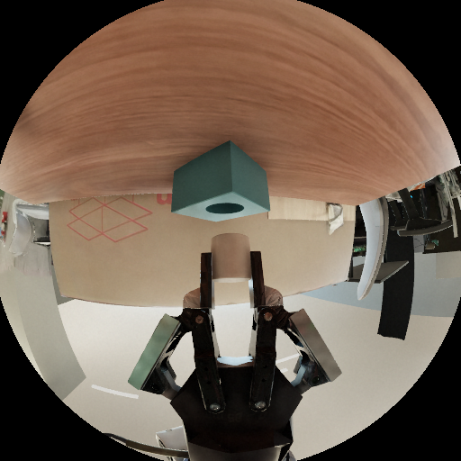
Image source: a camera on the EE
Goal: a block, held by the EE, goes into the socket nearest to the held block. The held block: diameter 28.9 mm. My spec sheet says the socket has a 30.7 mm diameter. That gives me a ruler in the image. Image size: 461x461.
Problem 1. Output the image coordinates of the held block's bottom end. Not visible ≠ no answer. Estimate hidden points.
(230, 240)

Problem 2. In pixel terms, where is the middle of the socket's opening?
(224, 209)

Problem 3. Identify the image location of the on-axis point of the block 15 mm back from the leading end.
(230, 260)

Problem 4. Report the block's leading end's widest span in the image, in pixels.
39

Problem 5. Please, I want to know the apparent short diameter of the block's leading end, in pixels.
14

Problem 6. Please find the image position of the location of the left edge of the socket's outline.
(205, 209)

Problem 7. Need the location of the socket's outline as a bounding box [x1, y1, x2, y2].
[205, 202, 244, 213]

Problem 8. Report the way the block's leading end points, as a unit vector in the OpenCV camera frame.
[-0.03, -0.92, 0.40]

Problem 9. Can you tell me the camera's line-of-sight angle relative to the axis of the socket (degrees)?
74

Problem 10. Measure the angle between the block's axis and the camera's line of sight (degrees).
70

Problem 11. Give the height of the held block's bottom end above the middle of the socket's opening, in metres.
0.0251

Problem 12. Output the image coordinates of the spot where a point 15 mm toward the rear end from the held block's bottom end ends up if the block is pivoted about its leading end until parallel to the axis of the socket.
(231, 260)

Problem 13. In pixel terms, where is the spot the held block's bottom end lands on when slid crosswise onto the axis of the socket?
(226, 240)

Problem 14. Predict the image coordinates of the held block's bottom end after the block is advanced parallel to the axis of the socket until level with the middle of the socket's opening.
(228, 207)

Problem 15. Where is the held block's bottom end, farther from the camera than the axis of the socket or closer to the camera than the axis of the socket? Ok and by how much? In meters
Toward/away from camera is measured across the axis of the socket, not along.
Hard to tell from this view: somewhere between 0.0090 m closer and 0.0030 m farther. A closer look or another angle would help.

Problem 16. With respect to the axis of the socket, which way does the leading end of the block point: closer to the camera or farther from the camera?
Farther

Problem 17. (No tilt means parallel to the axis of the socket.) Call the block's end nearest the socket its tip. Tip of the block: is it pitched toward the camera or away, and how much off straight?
Away, 15°

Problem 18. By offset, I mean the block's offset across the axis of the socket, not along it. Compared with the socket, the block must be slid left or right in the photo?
Left

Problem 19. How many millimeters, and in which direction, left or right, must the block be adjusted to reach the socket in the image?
3.1 mm, left
